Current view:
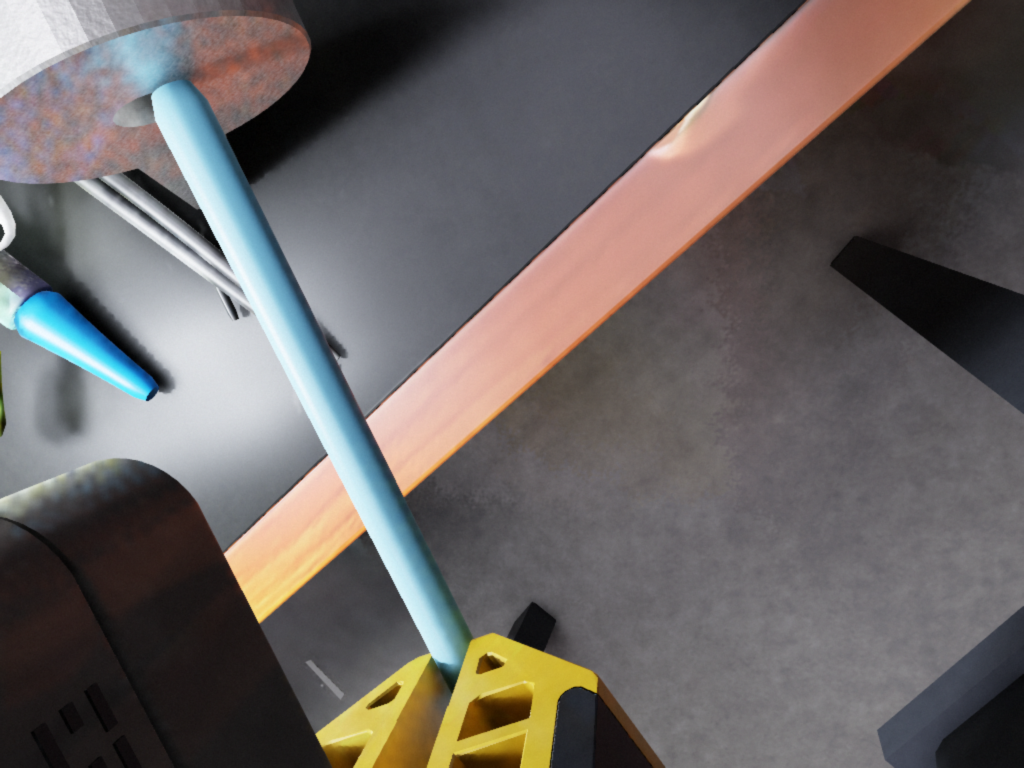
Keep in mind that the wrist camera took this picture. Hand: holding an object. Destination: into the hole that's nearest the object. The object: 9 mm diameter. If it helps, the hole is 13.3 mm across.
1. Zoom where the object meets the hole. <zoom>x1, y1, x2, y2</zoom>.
<zoom>30, 0, 330, 300</zoom>
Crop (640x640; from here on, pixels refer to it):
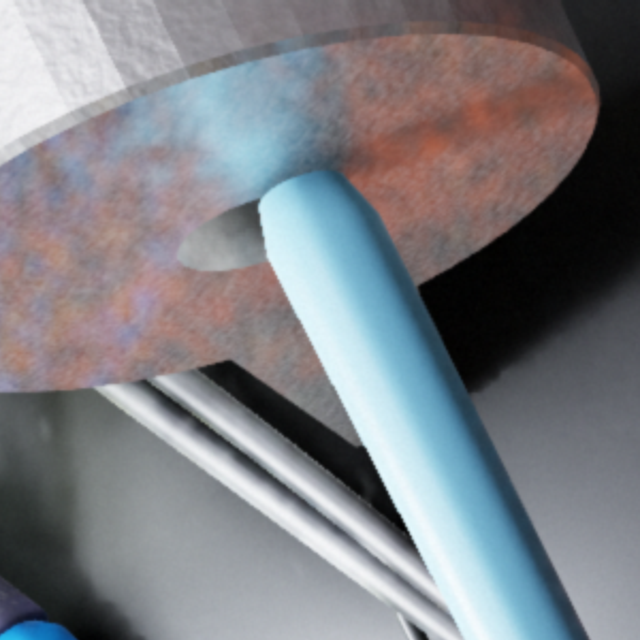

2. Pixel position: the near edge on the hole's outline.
(245, 202)

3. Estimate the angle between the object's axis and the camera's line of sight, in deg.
69.7

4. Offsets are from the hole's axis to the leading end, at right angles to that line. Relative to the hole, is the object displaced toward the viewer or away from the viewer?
Toward the viewer

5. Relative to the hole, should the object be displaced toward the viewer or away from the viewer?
Away from the viewer

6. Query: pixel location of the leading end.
(302, 193)

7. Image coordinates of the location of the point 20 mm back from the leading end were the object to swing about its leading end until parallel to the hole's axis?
(419, 433)

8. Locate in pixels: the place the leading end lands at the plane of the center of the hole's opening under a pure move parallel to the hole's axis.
(297, 182)

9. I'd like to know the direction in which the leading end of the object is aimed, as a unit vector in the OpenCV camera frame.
[-0.43, -0.90, -0.10]

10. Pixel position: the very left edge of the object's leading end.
(253, 211)

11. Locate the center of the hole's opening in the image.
(261, 231)

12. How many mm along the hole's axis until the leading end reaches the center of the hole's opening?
0.9 mm

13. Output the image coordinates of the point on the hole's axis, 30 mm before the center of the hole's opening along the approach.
(429, 573)
